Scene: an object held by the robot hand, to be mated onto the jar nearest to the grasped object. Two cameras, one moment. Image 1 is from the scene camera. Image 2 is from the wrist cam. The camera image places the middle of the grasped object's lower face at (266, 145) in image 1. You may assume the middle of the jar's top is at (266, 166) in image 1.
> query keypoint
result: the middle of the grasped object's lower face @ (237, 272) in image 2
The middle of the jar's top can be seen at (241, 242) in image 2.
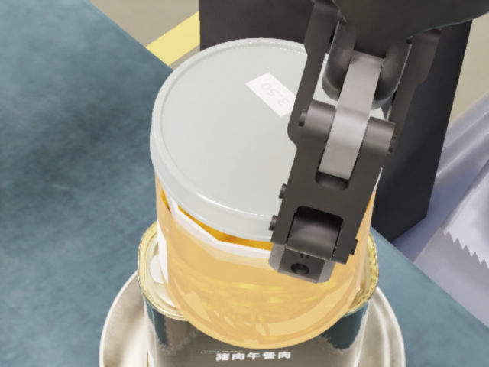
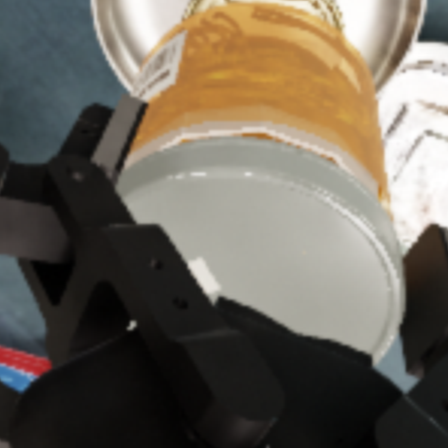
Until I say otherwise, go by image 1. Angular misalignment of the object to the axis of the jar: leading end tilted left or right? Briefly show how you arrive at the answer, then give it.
Leading end at (266, 145)
10 mm back along its center line: (269, 128)
If it were straight, that would be at (267, 128)
The difference has a component of 1.7 px right
At about 2.8 px/mm, that's 1.7 / 2.8 = 0.6 mm
Its rear end leans asin(0.6 / 10) = 3° that way, so its leading end points left
=> Left
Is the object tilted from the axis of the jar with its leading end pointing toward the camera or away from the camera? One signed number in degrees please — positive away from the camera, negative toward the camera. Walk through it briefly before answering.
Leading end at (266, 145)
10 mm back along its center line: (269, 128)
If it were straight, that would be at (267, 128)
The difference has a component of 0.6 px away from the camera
At about 2.2 px/mm, that's 0.6 / 2.2 = 0.3 mm
Its rear end leans asin(0.3 / 10) = 2° that way, so its leading end points toward the camera
=> -2
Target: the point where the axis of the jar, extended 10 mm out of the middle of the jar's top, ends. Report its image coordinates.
(267, 149)
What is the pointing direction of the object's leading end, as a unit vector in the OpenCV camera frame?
[-0.08, 0.60, 0.79]
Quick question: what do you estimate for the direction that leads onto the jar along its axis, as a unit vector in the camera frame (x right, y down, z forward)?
[-0.02, 0.59, 0.81]
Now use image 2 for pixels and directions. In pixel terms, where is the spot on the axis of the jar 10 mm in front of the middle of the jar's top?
(239, 267)
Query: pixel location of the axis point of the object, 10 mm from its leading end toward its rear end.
(234, 298)
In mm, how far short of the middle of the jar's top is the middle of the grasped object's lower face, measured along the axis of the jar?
11.8 mm
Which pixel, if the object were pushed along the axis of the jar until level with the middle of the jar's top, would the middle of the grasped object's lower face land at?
(239, 242)
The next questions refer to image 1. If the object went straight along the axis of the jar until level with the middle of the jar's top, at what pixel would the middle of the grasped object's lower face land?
(265, 165)
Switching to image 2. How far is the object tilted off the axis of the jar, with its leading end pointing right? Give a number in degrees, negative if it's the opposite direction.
1
